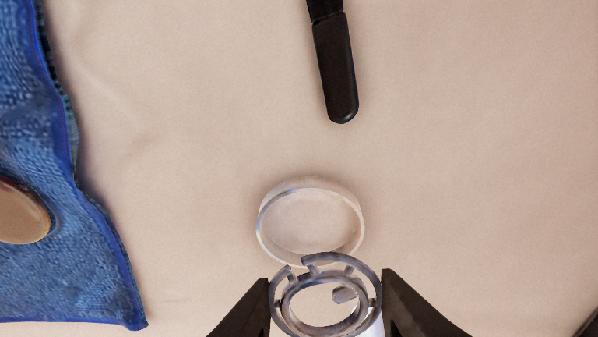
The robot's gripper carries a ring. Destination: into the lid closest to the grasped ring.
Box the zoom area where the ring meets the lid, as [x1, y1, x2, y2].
[190, 67, 460, 337]
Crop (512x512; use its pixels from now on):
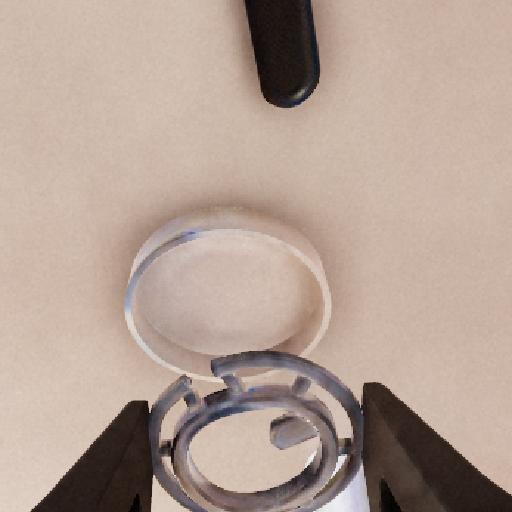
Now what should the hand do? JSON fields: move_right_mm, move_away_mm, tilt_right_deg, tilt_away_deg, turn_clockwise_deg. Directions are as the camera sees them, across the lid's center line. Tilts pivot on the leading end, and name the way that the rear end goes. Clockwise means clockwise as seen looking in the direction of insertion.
{"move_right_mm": -4.0, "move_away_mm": 5.4, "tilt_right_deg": 1, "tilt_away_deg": 8, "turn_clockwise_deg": 0}
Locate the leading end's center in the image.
(250, 437)
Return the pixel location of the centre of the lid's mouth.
(227, 312)
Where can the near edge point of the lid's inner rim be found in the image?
(224, 234)
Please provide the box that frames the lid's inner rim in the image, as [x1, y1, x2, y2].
[131, 235, 324, 378]
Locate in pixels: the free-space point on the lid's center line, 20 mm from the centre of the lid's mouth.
(228, 381)
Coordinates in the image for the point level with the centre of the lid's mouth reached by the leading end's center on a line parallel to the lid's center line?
(244, 294)
